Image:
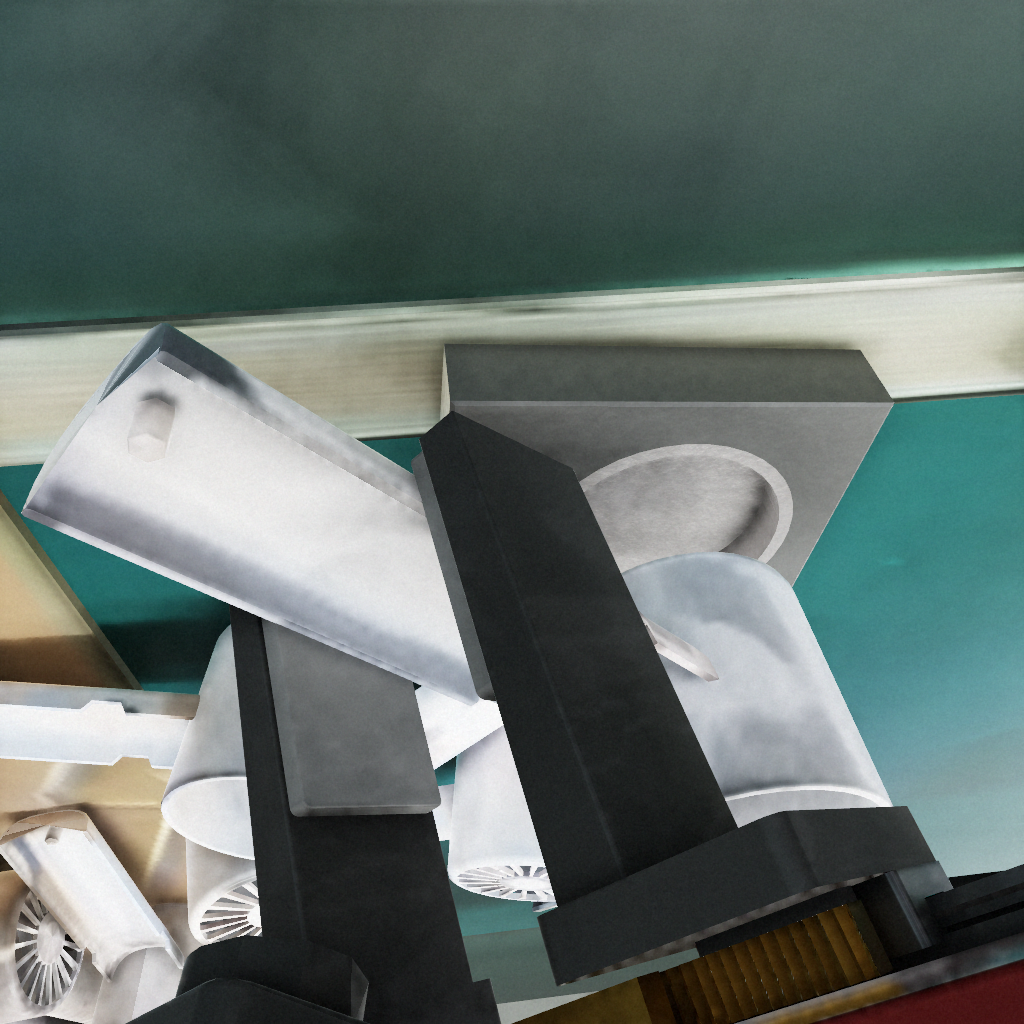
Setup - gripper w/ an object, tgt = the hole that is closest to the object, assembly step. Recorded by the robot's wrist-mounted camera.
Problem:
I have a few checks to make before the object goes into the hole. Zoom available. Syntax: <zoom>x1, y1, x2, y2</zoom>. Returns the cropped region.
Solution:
<zoom>360, 290, 900, 830</zoom>
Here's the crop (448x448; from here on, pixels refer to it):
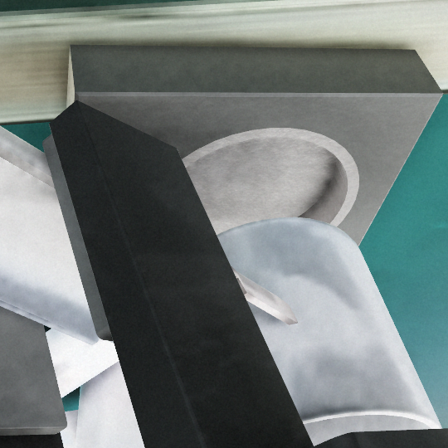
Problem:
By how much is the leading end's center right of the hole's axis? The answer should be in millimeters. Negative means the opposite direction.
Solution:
-3.4
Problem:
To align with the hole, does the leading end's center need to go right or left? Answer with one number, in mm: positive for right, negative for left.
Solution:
3.4
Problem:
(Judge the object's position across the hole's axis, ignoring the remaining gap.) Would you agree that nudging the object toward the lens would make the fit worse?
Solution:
Yes
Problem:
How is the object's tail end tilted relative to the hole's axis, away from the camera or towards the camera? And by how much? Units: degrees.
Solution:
1 degree towards
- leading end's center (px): (261, 278)
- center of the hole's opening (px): (251, 207)
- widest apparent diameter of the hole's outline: 197 px
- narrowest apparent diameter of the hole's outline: 120 px
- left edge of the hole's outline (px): (159, 234)
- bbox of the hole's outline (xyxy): [155, 137, 347, 264]
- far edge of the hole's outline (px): (266, 259)
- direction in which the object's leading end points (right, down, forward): [-0.12, -0.72, 0.68]
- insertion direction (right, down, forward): [-0.12, -0.73, 0.67]
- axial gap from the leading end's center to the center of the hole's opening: 28.1 mm
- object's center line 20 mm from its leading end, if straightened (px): (279, 341)
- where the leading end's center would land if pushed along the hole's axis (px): (238, 203)
